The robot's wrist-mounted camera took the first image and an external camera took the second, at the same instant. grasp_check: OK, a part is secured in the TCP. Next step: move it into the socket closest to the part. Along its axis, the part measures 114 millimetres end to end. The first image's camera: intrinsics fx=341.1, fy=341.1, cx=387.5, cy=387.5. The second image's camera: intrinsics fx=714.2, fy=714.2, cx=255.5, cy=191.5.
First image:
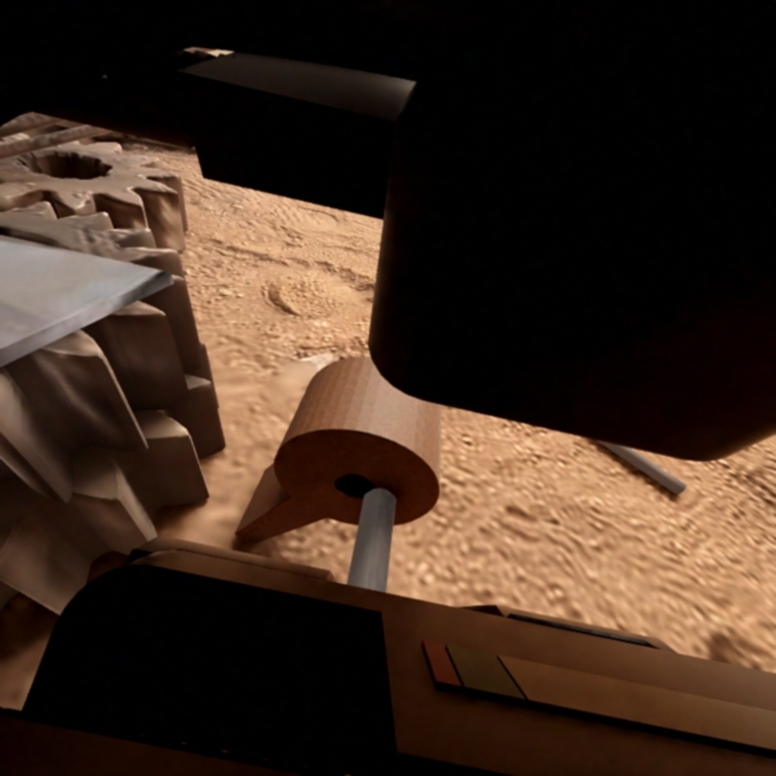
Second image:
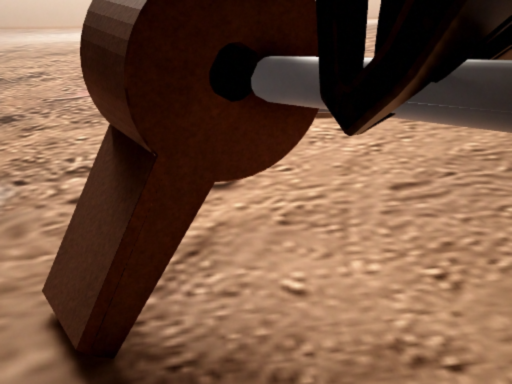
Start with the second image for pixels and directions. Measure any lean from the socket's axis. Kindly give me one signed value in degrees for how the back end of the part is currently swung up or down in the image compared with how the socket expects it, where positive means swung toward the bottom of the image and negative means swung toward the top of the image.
-7°

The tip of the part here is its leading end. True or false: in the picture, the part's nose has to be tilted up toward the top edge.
True

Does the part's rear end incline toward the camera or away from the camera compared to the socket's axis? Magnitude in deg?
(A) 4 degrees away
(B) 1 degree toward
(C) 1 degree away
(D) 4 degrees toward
D

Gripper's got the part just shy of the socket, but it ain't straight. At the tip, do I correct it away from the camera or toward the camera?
Toward

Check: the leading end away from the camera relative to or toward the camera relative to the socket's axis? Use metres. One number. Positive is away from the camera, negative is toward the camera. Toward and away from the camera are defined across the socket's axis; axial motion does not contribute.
0.011

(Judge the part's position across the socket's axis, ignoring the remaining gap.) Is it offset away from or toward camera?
Away
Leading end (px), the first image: (379, 499)
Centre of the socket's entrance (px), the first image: (355, 486)
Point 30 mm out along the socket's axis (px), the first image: (336, 568)
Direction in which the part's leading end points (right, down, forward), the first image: [0.11, -0.55, 0.83]
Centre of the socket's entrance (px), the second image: (235, 72)
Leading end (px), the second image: (270, 79)
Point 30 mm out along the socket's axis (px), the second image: (292, 92)
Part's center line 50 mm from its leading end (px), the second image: (379, 86)
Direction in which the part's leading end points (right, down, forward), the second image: [-0.47, -0.17, 0.86]
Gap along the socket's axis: 0.001 m
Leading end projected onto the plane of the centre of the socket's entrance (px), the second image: (268, 78)
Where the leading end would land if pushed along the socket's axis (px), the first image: (380, 496)

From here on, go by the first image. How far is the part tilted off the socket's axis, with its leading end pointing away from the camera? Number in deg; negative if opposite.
8

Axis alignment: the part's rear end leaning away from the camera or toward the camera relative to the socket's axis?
Toward

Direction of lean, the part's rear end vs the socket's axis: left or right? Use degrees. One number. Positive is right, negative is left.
0
